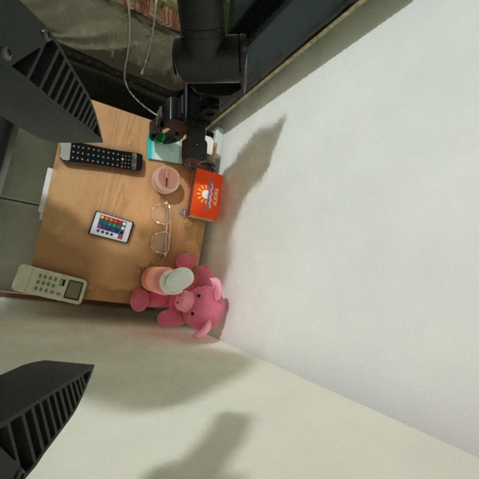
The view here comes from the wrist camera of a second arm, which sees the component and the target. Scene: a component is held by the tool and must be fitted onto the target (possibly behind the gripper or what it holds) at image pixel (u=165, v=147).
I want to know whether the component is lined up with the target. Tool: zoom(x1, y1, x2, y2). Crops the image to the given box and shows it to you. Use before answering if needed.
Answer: zoom(90, 80, 200, 190)
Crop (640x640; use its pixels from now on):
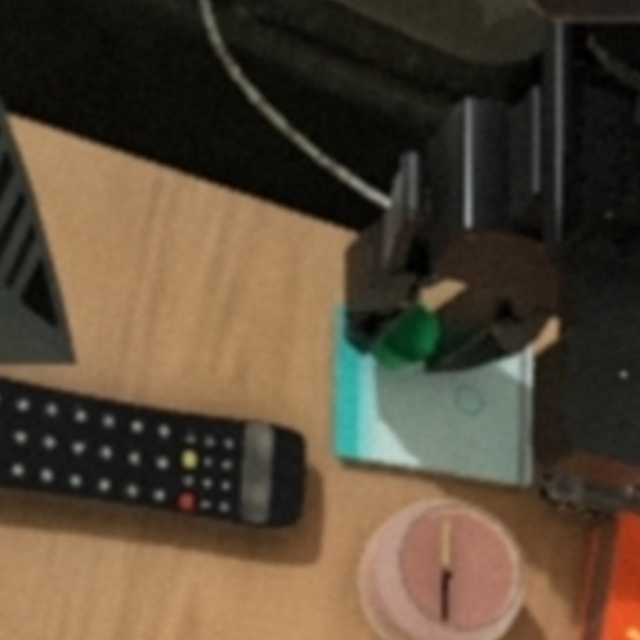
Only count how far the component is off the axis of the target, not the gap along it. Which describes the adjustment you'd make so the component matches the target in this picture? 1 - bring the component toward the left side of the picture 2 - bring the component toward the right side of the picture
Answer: 2
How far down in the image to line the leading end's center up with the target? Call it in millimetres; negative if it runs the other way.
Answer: 19
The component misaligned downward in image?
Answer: No
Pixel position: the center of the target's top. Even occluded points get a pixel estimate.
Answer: [436, 395]
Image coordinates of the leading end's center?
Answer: [392, 338]
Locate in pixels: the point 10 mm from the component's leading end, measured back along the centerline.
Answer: [402, 332]
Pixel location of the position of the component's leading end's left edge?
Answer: [360, 331]
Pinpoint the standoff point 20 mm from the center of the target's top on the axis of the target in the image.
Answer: [449, 382]
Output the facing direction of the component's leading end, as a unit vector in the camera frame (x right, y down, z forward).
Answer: [-0.61, 0.05, 0.79]
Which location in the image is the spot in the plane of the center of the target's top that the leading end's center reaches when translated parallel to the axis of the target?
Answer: [386, 345]
